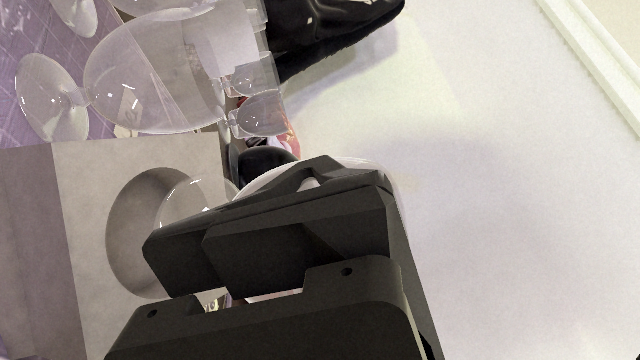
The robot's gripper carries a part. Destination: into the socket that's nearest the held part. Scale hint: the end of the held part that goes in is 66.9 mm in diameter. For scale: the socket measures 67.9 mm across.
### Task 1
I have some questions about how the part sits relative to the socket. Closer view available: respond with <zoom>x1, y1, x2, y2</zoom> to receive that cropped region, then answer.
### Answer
<zoom>50, 120, 290, 360</zoom>
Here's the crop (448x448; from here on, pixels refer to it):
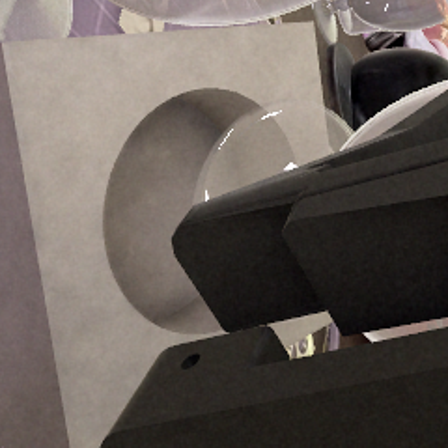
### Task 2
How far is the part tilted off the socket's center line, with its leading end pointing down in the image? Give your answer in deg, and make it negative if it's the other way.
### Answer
-2
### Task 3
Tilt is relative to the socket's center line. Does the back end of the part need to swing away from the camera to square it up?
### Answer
Yes
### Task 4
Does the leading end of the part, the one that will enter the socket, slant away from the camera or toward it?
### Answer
away
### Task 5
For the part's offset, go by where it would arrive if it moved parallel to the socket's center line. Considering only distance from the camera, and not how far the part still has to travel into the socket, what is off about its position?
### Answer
It is too far from the camera
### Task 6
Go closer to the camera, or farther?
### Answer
Closer.
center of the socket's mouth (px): (215,209)
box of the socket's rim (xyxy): [103, 88, 301, 334]
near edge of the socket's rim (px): (103,204)
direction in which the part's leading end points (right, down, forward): [-0.80, 0.01, 0.60]
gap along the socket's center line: 6.5 mm
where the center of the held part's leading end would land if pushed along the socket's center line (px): (275,208)
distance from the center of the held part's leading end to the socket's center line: 22.9 mm
